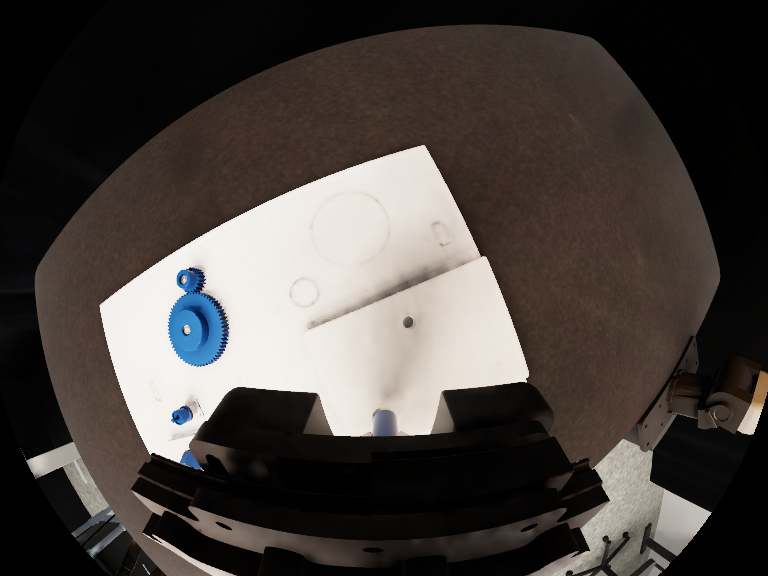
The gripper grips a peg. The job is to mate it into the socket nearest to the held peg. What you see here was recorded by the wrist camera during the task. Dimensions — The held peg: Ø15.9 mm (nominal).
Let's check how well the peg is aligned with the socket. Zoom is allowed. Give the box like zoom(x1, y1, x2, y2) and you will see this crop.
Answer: zoom(330, 360, 430, 460)
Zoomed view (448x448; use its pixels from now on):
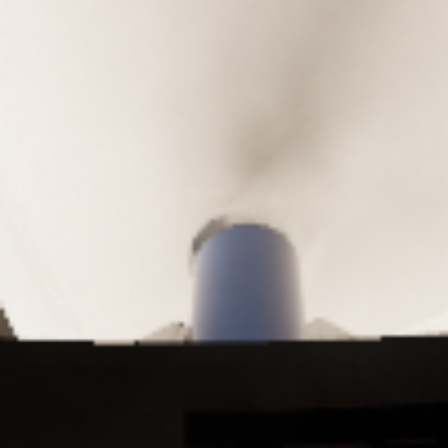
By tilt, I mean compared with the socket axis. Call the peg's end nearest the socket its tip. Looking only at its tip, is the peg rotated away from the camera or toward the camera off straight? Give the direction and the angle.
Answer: Toward the camera, 4°
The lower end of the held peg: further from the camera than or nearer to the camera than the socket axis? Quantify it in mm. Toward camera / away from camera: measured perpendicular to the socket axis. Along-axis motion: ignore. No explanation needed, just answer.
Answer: 5.2 mm nearer
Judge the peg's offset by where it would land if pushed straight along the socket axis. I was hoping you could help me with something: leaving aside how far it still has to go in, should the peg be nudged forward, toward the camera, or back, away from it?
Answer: back
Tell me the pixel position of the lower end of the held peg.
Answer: (247, 268)
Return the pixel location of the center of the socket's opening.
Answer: (241, 258)
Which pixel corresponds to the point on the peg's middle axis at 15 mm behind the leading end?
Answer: (247, 314)
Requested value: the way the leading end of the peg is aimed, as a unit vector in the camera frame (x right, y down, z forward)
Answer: [0.00, 0.01, 1.00]
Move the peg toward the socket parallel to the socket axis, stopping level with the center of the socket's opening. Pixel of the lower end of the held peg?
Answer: (241, 230)
